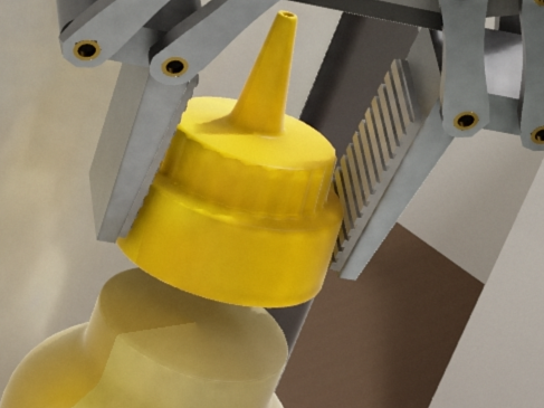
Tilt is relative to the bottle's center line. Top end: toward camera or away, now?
away

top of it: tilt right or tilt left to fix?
right

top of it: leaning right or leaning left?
left

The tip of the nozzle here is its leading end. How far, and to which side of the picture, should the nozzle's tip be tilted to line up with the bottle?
5° to the left

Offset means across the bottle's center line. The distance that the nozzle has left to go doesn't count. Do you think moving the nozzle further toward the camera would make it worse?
No

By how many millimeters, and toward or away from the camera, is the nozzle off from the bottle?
3.9 mm away from the camera.
